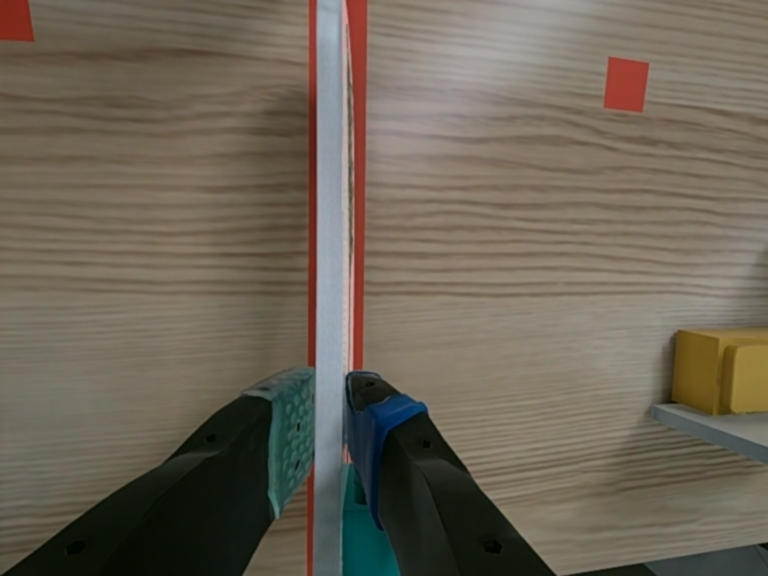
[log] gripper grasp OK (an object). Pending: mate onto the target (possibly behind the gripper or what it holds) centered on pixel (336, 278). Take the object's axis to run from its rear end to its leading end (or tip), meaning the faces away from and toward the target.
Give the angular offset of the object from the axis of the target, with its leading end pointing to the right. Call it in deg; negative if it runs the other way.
10

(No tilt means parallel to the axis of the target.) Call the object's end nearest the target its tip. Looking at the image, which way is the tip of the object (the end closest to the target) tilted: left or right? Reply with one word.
right

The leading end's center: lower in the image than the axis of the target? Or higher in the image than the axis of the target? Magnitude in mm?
0.3 mm higher

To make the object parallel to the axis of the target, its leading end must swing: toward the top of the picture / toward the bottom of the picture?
up

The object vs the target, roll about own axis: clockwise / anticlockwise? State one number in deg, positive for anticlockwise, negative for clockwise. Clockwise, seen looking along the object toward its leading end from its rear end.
0

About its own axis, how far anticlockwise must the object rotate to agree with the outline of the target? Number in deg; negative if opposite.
0

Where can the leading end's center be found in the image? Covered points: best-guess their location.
(344, 280)

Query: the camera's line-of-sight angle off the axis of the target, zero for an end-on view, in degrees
7

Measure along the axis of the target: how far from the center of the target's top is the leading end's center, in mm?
Unclear when looking along the axis: roughly 4 to 20 mm. A side view would help.

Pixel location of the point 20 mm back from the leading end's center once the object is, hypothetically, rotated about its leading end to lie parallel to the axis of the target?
(353, 284)

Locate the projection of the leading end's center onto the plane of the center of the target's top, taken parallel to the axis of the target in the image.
(339, 277)
